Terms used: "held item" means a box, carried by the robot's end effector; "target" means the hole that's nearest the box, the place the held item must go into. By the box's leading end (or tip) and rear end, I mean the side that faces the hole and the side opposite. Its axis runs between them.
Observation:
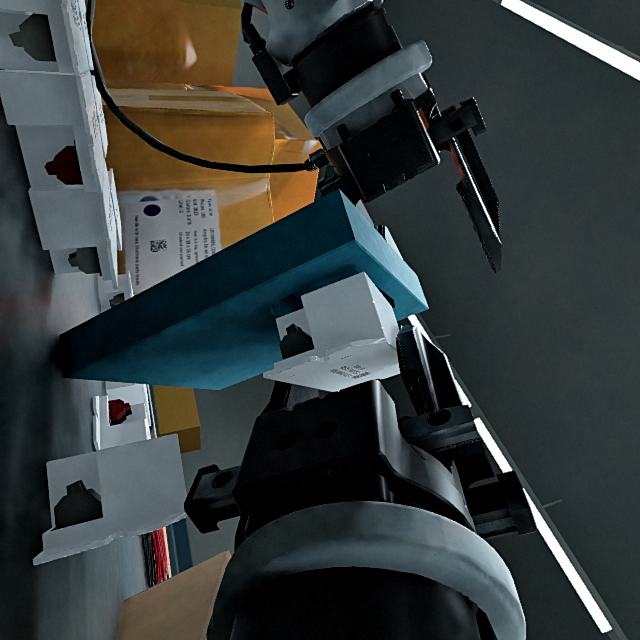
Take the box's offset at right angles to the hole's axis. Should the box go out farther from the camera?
Yes
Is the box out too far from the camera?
No
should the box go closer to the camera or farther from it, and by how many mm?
farther from the camera, 6.0 mm
